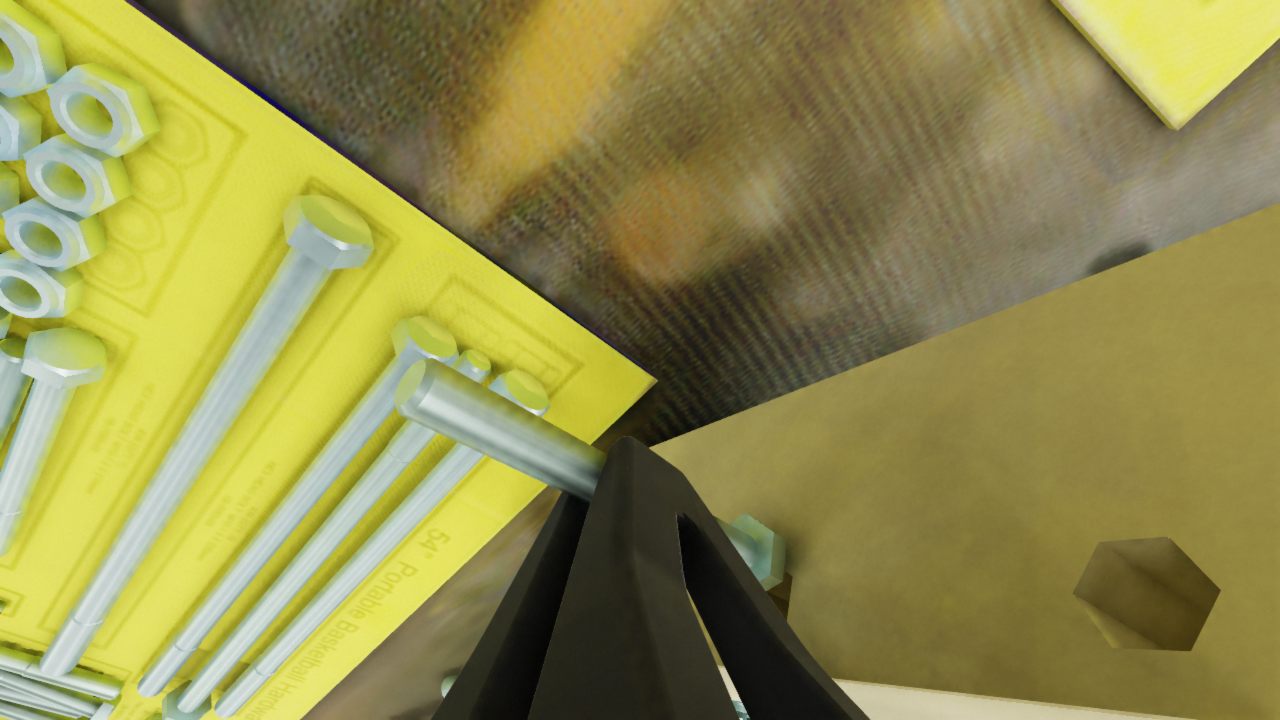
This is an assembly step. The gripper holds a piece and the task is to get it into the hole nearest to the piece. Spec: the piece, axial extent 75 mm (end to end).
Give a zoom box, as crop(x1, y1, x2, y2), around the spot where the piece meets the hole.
crop(460, 300, 830, 670)
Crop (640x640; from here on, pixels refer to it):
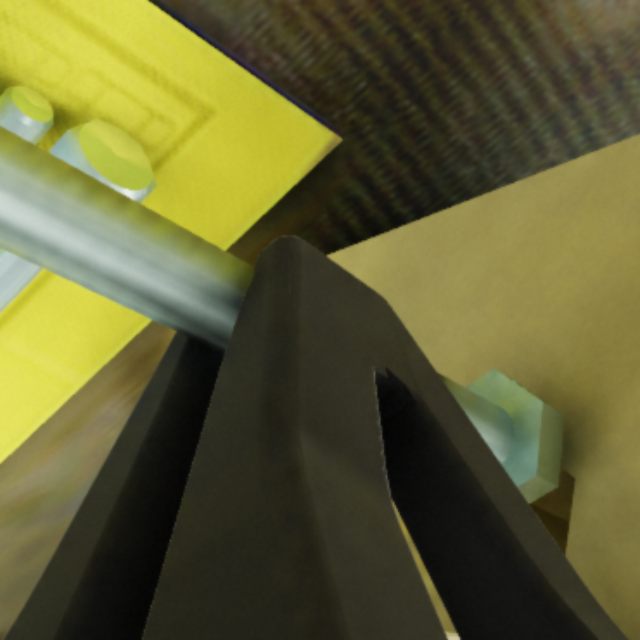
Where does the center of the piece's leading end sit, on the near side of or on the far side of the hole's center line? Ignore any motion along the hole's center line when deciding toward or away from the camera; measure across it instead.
Far side
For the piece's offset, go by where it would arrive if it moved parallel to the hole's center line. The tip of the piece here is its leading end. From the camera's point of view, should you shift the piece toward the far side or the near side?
The near side
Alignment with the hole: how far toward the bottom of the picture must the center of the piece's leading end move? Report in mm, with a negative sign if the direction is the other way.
6
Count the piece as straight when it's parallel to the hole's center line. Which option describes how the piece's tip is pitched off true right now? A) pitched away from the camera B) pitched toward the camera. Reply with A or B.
A
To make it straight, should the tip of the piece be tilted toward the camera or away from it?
The tip should be tilted 17° toward the camera.
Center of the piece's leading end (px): (513, 450)
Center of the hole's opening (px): (524, 518)
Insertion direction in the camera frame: [0.81, 0.48, 0.35]
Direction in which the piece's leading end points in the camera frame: [0.65, 0.47, 0.60]
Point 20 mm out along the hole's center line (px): (378, 450)
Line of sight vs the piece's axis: 35°
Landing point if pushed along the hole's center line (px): (530, 459)
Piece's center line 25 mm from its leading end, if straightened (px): (330, 361)
